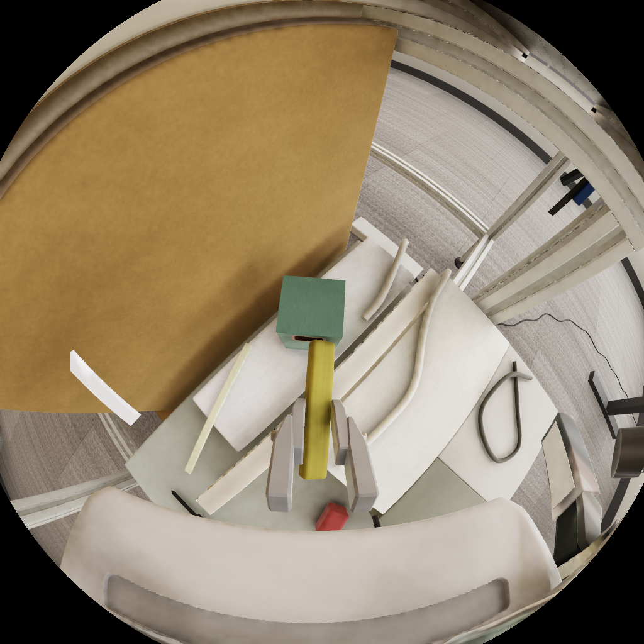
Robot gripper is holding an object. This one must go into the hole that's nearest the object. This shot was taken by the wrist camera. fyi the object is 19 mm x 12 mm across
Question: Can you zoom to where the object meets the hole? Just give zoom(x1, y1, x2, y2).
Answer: zoom(250, 310, 380, 440)
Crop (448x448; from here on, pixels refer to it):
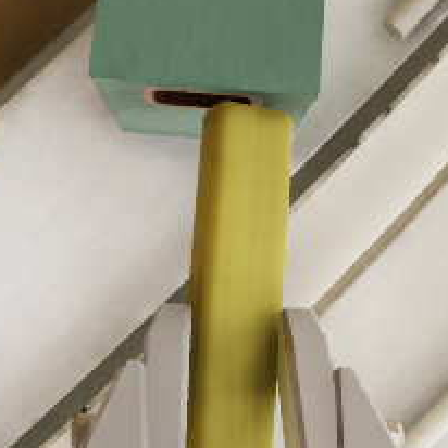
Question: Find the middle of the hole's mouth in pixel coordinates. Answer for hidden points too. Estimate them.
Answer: (201, 100)
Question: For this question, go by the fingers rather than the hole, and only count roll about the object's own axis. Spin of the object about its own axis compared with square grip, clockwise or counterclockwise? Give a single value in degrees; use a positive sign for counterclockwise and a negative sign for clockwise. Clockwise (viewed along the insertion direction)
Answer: -21
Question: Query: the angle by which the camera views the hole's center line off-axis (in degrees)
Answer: 78
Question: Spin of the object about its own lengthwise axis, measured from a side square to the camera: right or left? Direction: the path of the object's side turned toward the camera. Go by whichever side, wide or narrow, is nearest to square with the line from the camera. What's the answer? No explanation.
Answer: right
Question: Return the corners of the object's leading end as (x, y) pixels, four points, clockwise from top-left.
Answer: (202, 108), (221, 96), (295, 111), (273, 122)
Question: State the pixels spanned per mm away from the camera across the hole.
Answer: 0.9
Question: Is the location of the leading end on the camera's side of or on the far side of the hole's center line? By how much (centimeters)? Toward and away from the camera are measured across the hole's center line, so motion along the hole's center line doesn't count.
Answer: Unclear from this view: probably between 0.6 cm to the camera's side and 0.5 cm to the far side. I'd look again from closer, or from another side.
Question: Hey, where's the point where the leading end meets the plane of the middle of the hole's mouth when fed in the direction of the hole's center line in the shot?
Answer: (249, 101)
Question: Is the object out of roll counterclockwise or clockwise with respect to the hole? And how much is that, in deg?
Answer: 23° clockwise
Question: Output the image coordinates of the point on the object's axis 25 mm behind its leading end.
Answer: (240, 218)
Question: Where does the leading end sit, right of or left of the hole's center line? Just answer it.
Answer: right
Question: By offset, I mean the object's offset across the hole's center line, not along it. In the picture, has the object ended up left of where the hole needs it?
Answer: No
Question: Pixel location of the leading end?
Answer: (248, 109)
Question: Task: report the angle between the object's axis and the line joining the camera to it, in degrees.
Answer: 74
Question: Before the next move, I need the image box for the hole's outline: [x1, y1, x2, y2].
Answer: [149, 88, 253, 111]
